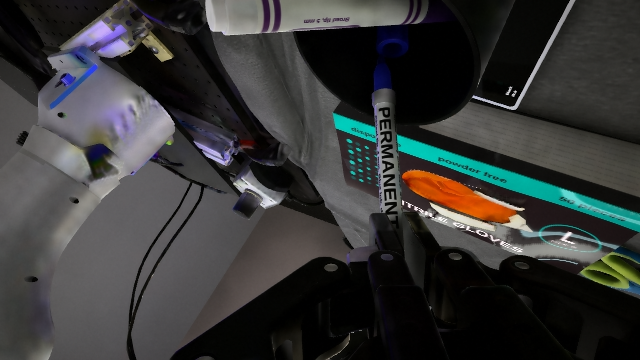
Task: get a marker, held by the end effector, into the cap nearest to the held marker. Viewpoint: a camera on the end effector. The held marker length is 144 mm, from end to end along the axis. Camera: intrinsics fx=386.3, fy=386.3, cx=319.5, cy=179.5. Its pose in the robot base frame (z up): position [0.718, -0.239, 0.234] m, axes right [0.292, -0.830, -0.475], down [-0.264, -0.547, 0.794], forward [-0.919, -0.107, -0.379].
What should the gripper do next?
Swing the marker's tail end 4° left, pivoting on its leading end. Move the marker 5.7 mm right and 2.0 mm towards the camera. Then push it straight in.

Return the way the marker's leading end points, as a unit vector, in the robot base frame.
[-0.04, 0.50, -0.87]

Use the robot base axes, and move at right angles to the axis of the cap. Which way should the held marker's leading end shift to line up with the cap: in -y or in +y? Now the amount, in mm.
-y, 3.8 mm

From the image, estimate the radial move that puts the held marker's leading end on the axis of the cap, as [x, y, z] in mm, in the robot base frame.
[4.3, -3.8, -1.9]

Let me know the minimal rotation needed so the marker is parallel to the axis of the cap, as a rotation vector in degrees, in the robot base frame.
[-4, -2, -1]

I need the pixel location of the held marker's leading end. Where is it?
(380, 54)

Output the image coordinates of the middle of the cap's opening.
(392, 49)

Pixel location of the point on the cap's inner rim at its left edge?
(382, 49)

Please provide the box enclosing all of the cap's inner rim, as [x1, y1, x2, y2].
[382, 43, 401, 54]

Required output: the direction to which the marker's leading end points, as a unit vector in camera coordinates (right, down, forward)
[-0.01, -0.95, 0.31]

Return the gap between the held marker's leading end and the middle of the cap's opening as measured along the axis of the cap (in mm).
1.7 mm

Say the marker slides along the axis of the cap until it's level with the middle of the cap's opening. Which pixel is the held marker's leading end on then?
(380, 51)

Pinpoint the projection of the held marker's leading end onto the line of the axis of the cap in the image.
(392, 51)

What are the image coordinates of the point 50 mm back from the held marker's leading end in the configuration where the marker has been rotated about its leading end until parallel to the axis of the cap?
(379, 145)
